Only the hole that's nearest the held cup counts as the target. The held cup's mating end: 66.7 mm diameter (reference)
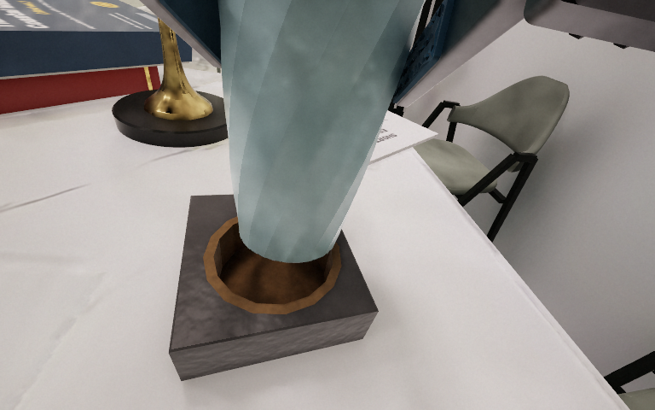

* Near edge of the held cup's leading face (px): (286, 263)
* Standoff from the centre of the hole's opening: 7.3 mm

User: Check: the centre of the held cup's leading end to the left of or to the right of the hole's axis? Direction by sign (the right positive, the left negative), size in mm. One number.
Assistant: 6.3

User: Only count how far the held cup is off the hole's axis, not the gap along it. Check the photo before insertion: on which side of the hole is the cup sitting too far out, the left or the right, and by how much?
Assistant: The right, 6.3 mm
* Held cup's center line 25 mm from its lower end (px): (294, 195)

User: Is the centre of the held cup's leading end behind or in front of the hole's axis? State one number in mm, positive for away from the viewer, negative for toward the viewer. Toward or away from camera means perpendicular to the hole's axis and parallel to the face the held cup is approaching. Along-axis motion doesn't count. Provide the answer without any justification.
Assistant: 10.5
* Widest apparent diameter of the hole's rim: 119 px
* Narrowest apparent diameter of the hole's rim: 91 px
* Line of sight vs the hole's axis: 41°
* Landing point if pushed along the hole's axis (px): (287, 239)

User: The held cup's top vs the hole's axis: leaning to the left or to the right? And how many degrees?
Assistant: 1° right
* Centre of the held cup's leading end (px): (288, 231)

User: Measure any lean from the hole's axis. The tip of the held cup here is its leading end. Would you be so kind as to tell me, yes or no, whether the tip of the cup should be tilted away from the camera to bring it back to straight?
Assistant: Yes

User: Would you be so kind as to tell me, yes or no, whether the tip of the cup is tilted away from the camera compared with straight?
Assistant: No
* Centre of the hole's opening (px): (276, 251)
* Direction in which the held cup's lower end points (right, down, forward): [-0.19, 0.87, 0.45]
